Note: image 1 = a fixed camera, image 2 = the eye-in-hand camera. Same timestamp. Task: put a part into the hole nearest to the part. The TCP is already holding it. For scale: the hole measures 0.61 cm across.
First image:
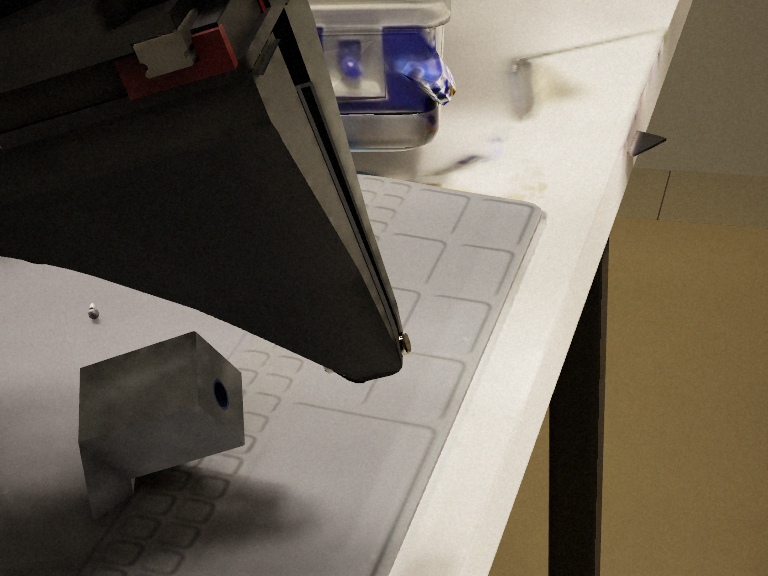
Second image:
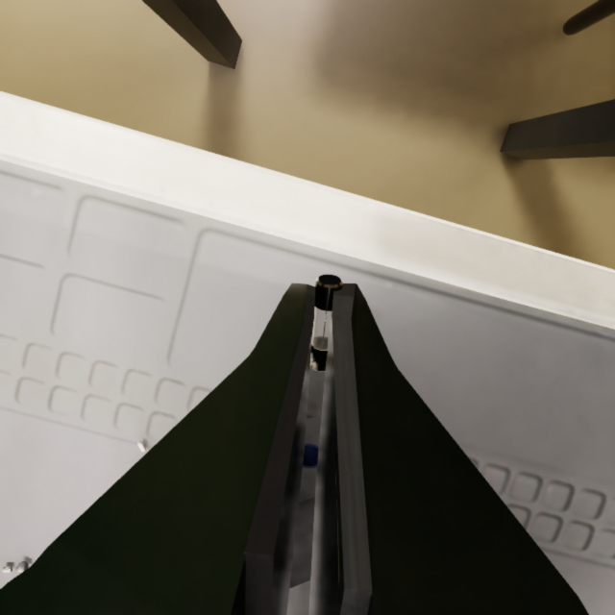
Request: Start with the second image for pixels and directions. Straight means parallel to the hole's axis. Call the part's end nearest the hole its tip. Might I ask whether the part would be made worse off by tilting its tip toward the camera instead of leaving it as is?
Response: Yes
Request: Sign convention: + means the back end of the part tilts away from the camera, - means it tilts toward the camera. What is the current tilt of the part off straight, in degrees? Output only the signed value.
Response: +4
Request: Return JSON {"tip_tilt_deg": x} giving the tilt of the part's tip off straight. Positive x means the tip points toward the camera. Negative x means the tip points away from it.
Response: {"tip_tilt_deg": 4}
